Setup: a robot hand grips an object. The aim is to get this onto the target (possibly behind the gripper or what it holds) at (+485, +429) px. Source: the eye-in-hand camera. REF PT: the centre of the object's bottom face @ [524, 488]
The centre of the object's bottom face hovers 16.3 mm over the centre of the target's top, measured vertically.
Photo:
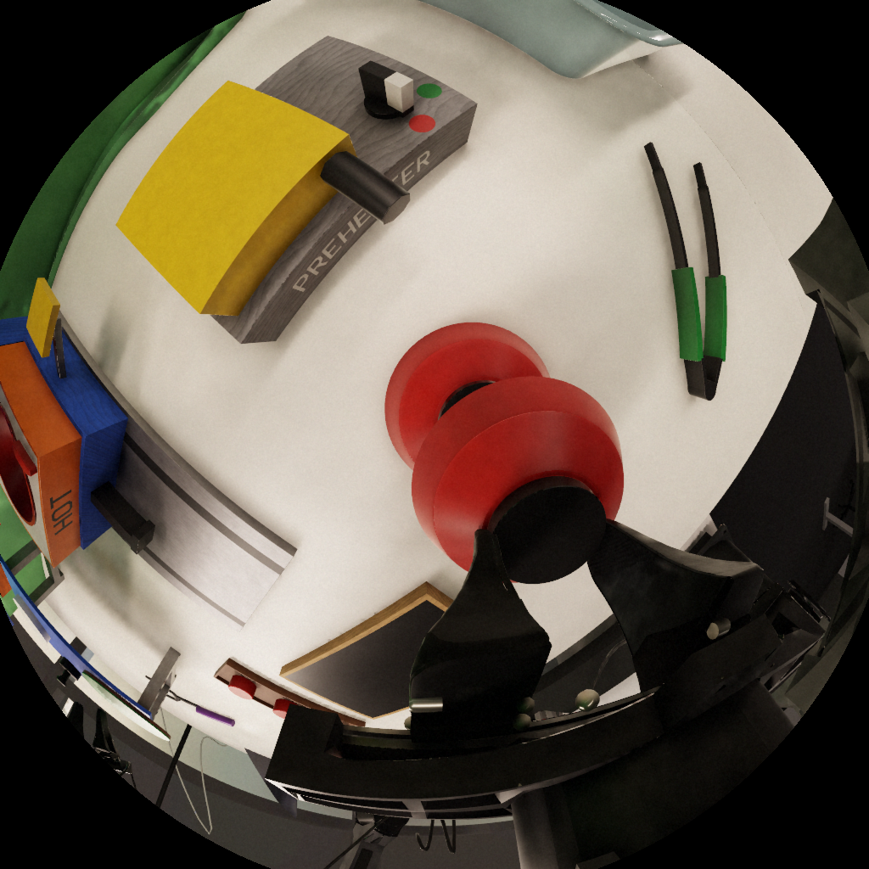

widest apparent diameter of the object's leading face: 218 px
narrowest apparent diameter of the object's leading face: 185 px
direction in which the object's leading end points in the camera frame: [-0.01, -0.33, 0.94]
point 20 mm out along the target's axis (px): [494, 443]
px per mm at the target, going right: 2.0
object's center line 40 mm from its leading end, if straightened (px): [555, 537]
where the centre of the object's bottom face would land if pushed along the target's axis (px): [515, 474]
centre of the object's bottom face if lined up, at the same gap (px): [493, 440]

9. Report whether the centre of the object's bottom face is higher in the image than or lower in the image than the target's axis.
lower

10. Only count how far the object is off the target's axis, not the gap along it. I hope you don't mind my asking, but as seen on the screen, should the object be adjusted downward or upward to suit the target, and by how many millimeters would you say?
Upward, 24 mm

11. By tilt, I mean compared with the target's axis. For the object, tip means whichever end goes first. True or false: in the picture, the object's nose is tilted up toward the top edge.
True

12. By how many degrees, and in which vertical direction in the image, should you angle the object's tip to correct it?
2° down

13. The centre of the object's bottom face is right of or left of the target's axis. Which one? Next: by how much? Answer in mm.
right, 17 mm

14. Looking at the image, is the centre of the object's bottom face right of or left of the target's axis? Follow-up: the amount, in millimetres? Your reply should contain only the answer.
right, 17 mm
